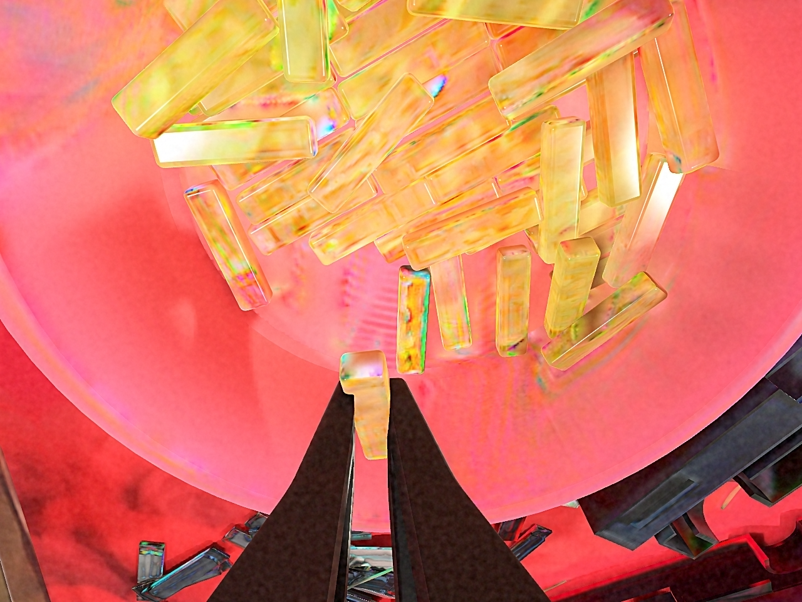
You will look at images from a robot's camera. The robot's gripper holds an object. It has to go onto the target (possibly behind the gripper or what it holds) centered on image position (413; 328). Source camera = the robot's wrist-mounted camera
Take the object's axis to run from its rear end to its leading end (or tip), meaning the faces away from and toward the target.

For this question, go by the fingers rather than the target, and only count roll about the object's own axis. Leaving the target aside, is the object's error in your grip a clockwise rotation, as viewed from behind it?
No
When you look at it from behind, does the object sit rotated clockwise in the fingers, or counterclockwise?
counterclockwise
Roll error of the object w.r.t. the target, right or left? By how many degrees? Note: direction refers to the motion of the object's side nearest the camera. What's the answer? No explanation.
Left, 7.6°
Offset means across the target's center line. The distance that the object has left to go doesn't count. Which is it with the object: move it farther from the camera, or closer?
Move it farther from the camera, 5 mm.
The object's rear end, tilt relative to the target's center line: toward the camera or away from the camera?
Away
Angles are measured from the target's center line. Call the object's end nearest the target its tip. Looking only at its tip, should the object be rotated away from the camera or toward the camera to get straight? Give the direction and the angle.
Away from the camera, 17.5°
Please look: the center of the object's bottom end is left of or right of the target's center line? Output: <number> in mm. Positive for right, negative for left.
-12
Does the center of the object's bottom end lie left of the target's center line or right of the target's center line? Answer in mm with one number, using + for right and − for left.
-12
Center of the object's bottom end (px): [373, 396]
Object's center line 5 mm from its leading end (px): [373, 416]
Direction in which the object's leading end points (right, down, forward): [-0.06, -0.72, 0.69]
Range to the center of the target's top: 13.8 cm
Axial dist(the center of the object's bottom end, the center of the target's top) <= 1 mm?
No
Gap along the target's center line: 35 mm
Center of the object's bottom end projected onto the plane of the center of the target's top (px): [371, 318]
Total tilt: 17.6°
